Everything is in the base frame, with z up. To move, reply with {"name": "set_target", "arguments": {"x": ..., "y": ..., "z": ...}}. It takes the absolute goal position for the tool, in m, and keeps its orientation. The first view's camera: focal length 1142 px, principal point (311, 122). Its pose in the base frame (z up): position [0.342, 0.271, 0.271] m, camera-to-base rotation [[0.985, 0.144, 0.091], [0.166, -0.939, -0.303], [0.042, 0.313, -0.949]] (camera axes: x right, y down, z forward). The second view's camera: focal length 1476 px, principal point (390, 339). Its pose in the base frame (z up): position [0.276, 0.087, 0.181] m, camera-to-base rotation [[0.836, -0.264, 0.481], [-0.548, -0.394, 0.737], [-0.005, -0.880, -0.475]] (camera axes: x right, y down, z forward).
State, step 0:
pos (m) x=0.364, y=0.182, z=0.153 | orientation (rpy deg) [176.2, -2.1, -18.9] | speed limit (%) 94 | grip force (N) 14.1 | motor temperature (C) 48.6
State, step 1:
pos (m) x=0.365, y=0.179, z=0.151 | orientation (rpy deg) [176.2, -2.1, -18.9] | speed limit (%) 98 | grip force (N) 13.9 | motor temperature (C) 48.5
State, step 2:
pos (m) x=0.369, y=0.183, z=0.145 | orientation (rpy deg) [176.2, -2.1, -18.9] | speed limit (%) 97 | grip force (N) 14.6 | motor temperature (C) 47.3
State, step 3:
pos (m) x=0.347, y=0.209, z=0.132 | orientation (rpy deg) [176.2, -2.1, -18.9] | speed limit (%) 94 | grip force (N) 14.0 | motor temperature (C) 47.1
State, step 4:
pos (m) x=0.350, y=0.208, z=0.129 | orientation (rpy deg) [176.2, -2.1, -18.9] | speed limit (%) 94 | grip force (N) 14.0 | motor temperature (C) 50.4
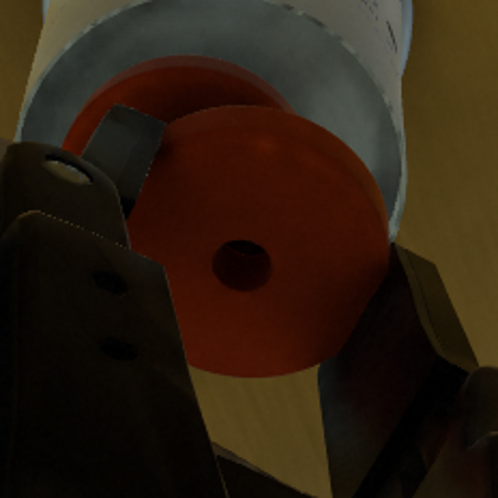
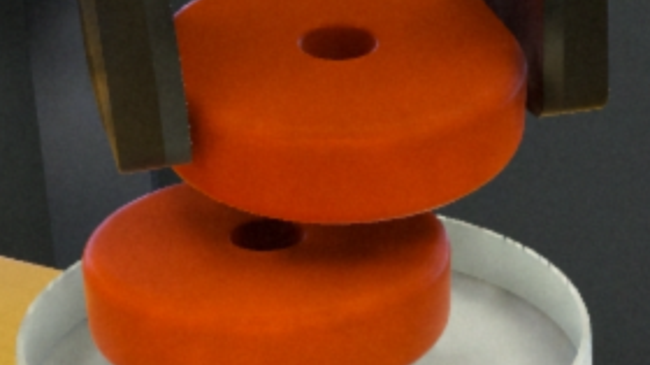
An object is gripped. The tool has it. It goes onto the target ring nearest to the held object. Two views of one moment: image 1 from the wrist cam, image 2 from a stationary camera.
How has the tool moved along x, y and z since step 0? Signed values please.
x=-0.014, y=0.026, z=-0.024
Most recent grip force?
14.0 N
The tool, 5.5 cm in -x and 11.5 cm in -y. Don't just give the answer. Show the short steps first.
Now at x=0.350, y=0.208, z=0.129
Move by x=-0.055, y=-0.115, z=0.000
x: 0.350 - 0.055 = 0.295
y: 0.208 - 0.115 = 0.093
z: 0.129 + 0.000 = 0.129
Answer: {"name": "set_target", "arguments": {"x": 0.295, "y": 0.093, "z": 0.129}}
